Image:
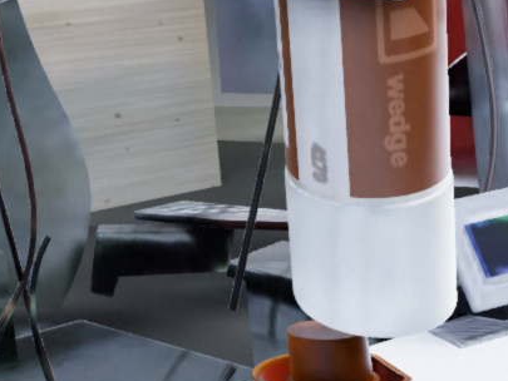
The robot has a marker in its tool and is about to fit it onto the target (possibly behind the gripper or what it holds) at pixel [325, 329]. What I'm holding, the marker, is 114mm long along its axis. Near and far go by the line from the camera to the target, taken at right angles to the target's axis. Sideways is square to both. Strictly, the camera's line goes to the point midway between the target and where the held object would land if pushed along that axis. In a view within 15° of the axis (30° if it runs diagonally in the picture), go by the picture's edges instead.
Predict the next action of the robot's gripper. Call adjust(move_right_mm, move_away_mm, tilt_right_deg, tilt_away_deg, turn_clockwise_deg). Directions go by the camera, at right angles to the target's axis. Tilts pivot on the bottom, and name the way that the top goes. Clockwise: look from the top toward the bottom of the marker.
adjust(-5.8, 4.0, -3, 19, 0)
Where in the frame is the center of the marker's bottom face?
(373, 294)
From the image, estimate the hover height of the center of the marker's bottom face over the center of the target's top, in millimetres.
5.1 mm
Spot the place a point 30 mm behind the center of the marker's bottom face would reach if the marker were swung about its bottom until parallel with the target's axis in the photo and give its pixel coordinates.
(342, 42)
